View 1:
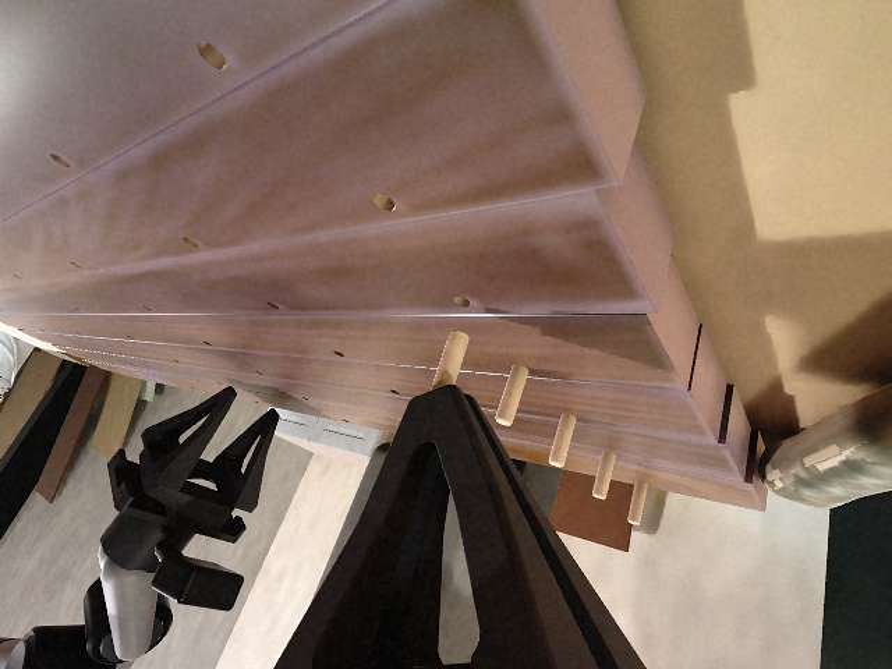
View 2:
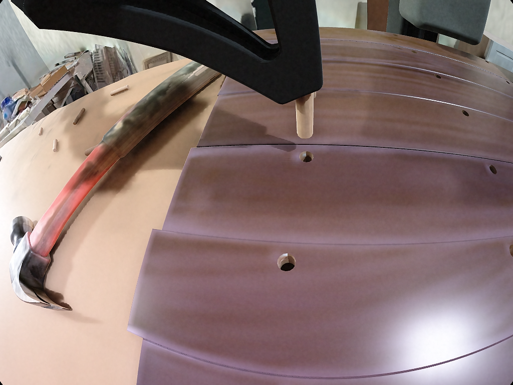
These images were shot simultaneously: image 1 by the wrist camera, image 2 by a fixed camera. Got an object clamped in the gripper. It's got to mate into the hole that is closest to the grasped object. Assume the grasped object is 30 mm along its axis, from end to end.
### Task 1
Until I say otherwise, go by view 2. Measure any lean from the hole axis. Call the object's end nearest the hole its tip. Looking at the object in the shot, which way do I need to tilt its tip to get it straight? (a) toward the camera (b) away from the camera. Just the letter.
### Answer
b

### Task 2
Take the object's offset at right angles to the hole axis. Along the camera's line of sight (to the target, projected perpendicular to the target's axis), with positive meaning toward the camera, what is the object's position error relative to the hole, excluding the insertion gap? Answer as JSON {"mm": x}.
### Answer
{"mm": -3.2}
